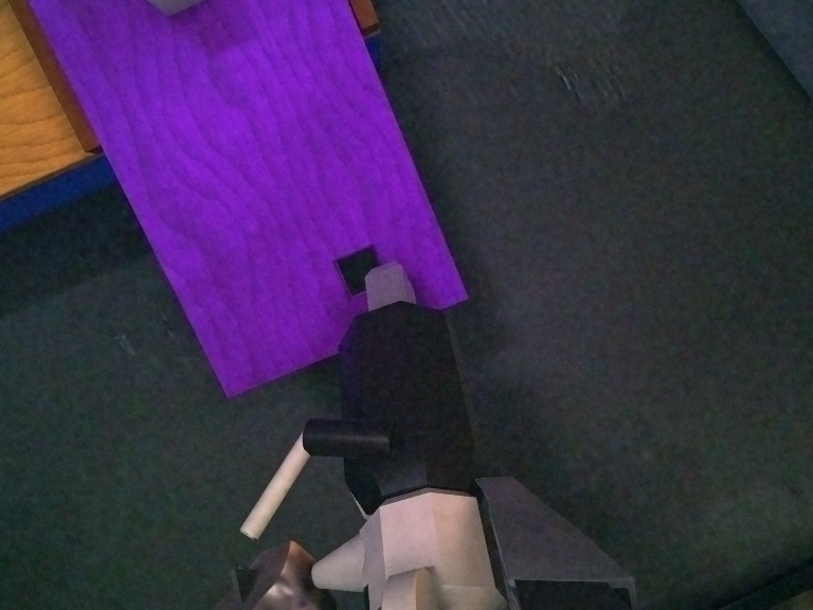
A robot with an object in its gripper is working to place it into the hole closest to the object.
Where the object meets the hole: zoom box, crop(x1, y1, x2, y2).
crop(280, 170, 480, 370)
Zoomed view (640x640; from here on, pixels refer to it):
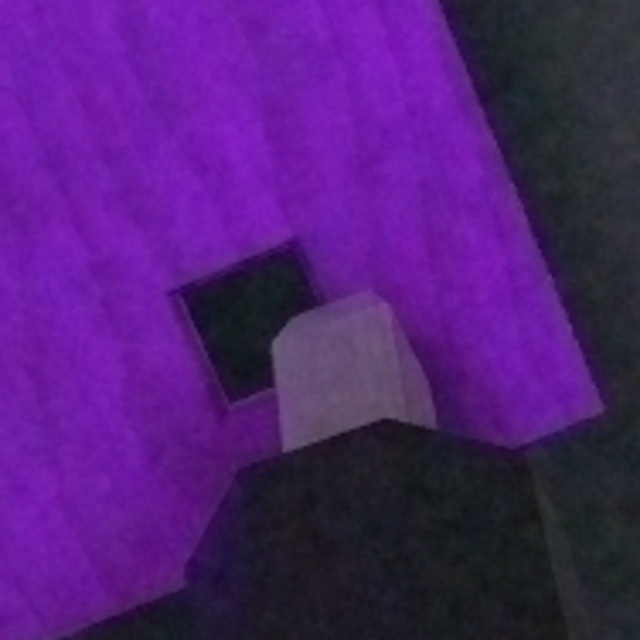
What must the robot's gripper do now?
Swing the object's back end 5.6° left and 34.7° up in the image, pivoting on its leading end. Shift the object 7.4 mm left and 0.8 mm down in the image. Then push it straight in.
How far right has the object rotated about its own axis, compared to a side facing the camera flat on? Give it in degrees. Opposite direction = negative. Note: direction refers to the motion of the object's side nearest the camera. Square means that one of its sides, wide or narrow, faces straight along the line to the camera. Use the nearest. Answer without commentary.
-15.2
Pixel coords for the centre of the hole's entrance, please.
[258, 331]
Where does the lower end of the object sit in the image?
[345, 331]
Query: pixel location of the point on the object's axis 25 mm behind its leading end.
[380, 562]
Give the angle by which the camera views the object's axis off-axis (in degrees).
42.5°
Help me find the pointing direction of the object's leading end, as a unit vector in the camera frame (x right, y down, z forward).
[-0.12, -0.71, 0.70]
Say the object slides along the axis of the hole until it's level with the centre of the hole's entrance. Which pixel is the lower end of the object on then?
[346, 321]
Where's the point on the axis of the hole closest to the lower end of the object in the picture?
[255, 340]
